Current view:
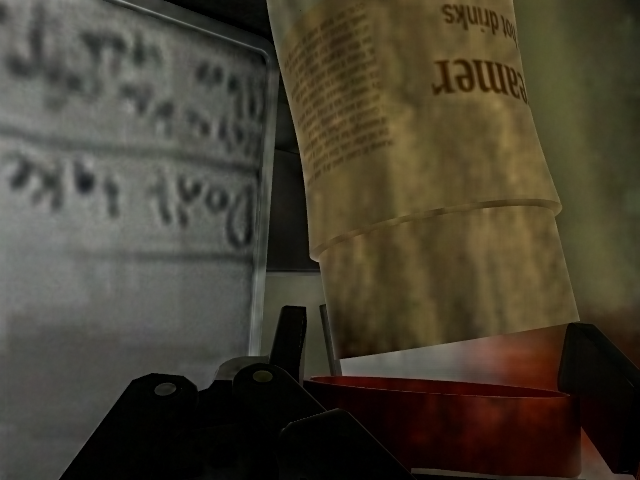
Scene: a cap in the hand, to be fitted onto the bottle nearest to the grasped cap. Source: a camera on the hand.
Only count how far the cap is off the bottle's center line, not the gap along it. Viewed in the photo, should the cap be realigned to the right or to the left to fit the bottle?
Right

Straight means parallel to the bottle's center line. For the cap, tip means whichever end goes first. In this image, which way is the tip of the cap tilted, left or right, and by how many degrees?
Right, 12 degrees

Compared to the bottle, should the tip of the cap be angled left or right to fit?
Left.

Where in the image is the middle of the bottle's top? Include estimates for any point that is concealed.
[450, 341]

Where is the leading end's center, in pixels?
[433, 384]

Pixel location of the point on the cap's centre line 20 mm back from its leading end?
[432, 460]

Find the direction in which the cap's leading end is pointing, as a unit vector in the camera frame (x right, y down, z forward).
[0.05, -0.98, 0.19]

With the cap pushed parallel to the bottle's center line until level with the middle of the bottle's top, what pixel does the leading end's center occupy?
[426, 345]
